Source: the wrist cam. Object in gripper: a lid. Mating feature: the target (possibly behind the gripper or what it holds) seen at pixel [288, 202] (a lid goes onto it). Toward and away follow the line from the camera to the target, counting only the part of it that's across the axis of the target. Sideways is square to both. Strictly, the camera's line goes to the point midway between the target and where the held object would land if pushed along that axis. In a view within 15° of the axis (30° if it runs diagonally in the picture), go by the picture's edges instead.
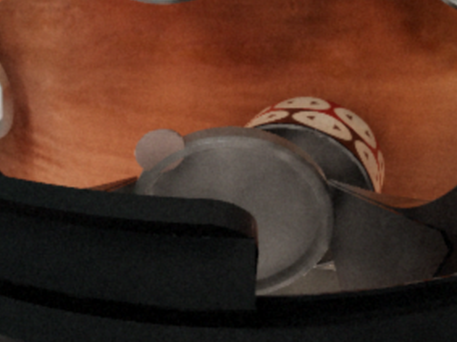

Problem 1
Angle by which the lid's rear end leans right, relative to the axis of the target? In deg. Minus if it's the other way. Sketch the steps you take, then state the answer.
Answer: Leading end at x=232, y=212
10 mm back along its center line: x=231, y=229
If it were straight, that would be at x=220, y=227
The difference has a component of 10.7 px right
At about 3.12 px/mm, that's 10.7 / 3.12 = 3.4 mm
Its rear end leans asin(3.4 / 10) = 20° that way, so its leading end points left
Answer: 20
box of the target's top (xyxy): [207, 122, 376, 269]
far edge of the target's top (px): x=248, y=253
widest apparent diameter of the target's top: 172 px
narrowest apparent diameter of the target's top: 141 px
